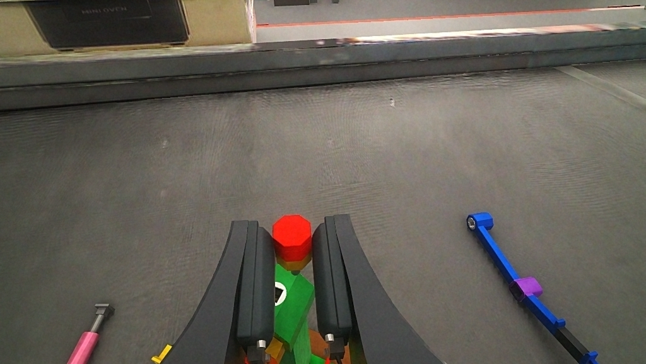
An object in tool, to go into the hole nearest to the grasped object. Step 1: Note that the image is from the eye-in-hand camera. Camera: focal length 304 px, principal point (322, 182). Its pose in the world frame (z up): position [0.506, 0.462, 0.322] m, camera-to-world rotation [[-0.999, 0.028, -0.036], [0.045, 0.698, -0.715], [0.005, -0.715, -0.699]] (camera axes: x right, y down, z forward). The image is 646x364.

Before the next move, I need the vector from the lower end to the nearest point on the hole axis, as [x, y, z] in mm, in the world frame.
[11.6, 6.0, 0.0]
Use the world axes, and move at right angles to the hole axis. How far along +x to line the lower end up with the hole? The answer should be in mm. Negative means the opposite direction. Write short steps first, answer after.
Move right ≈ -12.6 mm, along [-0.98, -0.20, 0.00]
Move to the far side ≈ -3.6 mm, along [0.20, -0.98, 0.00]
x: -12.6 × -0.98 + -3.6 × 0.2 = 11.6 mm
So: +11.6
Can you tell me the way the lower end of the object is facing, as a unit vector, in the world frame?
[0.02, -0.02, -1.00]
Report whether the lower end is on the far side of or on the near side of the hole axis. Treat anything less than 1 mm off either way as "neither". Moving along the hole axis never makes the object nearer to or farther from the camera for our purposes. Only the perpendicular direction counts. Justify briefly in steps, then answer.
Lower end at (295, 272), hole at (273, 293)
Gap along the axis ≈ 9.7 mm
Pushed straight in, it lands at (296, 281)
Its miss has a component of 6.4 px to the far side
Scale that way ≈ 1.79 px/mm
Offset = 6.4 / 1.79 = 3.6 mm
So: far side
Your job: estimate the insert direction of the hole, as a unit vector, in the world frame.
[0.00, 0.00, -1.00]
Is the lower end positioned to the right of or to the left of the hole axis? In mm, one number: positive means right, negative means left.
+12.6
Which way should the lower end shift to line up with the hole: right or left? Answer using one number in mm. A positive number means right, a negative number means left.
-12.6
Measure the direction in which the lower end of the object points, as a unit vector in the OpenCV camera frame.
[-0.02, 0.70, 0.71]
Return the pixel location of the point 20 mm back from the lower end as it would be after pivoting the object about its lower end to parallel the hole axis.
(293, 250)
